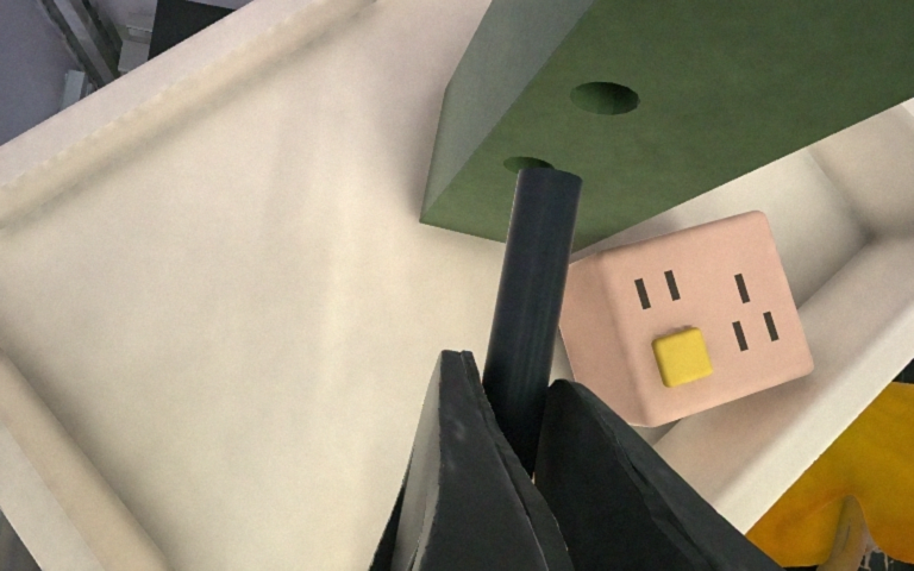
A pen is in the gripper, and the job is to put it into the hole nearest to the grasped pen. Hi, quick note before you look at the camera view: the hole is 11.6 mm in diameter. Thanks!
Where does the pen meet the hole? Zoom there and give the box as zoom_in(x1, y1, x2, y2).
zoom_in(290, 0, 810, 520)
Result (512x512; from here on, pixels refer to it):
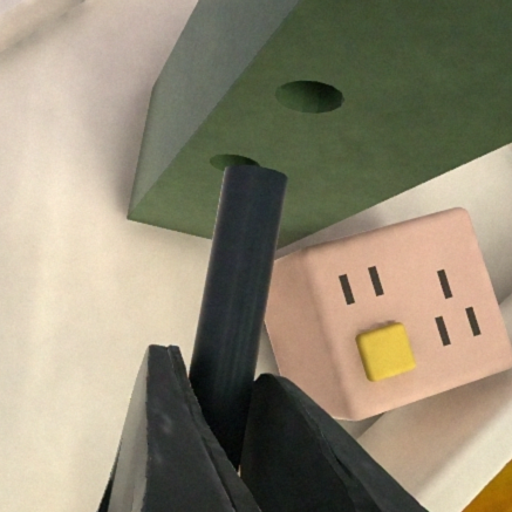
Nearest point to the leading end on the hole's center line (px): [294, 193]
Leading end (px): [256, 174]

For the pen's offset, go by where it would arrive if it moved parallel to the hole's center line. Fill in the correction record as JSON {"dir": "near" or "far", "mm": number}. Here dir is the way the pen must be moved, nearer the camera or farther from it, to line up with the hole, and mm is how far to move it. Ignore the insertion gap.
{"dir": "far", "mm": 6.7}

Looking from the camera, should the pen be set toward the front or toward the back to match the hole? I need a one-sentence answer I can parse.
It should be set toward the back.

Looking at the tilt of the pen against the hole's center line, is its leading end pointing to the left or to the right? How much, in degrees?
1° right

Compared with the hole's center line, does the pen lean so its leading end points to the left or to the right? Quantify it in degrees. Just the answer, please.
1° right
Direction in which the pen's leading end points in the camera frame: [0.18, -0.98, 0.06]

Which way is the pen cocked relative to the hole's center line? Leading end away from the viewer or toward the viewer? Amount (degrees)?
7° toward
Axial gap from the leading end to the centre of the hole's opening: 17.1 mm
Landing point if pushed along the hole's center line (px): [272, 73]

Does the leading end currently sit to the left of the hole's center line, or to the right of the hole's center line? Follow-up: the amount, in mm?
6.4 mm left
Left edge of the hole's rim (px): [274, 93]
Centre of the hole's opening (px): [309, 97]
